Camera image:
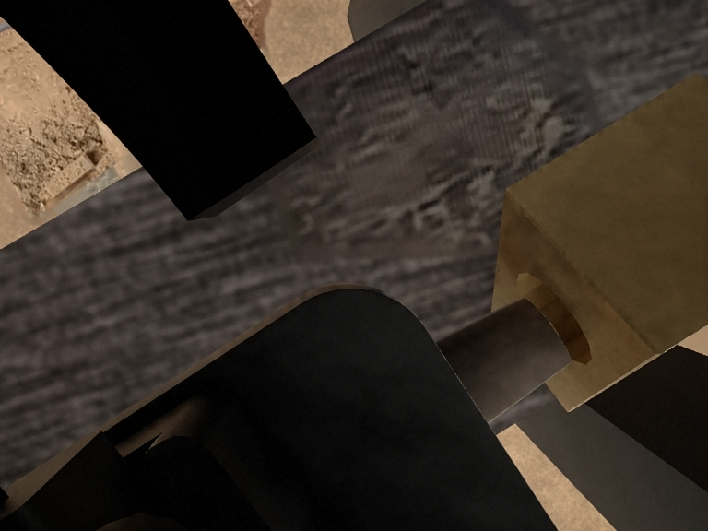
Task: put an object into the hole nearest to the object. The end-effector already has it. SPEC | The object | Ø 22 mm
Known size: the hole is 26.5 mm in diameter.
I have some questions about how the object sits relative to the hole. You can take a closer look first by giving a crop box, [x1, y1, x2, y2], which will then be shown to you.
[390, 150, 670, 430]
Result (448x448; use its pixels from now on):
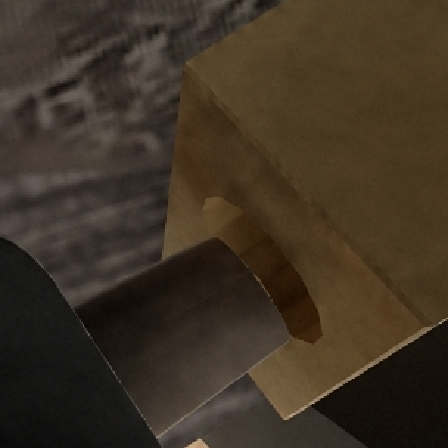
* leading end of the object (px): (260, 280)
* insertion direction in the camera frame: [0.85, -0.52, 0.02]

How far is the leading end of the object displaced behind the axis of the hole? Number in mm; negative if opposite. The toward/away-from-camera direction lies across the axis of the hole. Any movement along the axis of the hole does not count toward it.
-7.5

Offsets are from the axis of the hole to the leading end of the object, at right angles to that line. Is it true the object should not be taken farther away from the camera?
No
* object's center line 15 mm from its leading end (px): (170, 335)
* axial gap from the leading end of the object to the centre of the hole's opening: 3.1 mm
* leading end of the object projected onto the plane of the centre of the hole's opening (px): (278, 268)
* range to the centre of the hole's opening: 12.1 cm
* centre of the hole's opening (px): (257, 268)
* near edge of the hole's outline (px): (283, 251)

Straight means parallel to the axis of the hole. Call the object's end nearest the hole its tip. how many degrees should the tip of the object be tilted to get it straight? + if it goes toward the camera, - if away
-6°

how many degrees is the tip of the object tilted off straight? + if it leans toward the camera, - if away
+6°
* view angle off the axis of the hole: 72°
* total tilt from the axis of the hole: 6°
